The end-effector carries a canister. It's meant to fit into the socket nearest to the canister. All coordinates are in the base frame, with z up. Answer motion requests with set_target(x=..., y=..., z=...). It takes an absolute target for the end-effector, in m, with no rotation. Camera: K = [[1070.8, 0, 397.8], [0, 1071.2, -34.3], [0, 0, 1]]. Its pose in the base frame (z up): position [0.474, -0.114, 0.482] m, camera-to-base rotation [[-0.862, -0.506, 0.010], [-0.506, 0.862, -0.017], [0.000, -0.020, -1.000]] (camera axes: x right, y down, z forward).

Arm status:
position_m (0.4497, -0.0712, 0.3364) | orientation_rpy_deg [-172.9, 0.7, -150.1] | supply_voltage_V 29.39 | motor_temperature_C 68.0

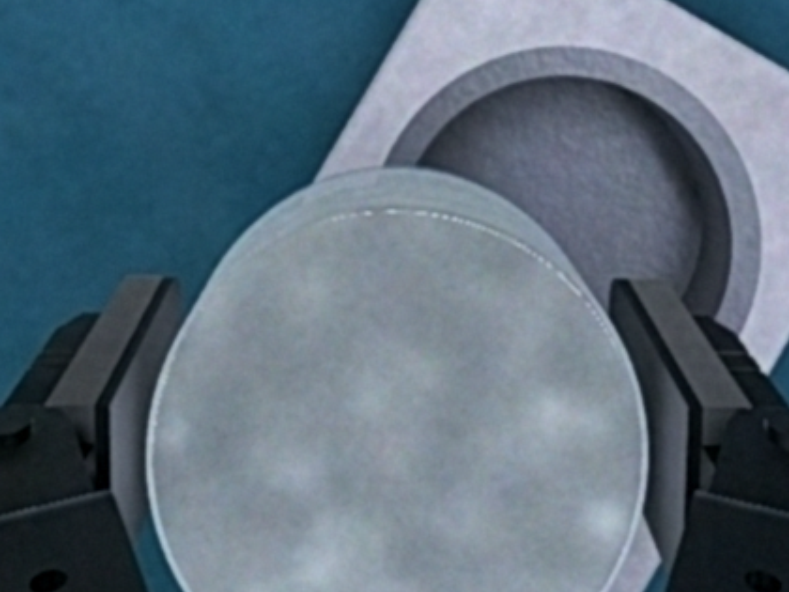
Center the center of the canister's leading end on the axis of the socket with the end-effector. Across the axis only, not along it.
set_target(x=0.4293, y=-0.0937, z=0.3364)
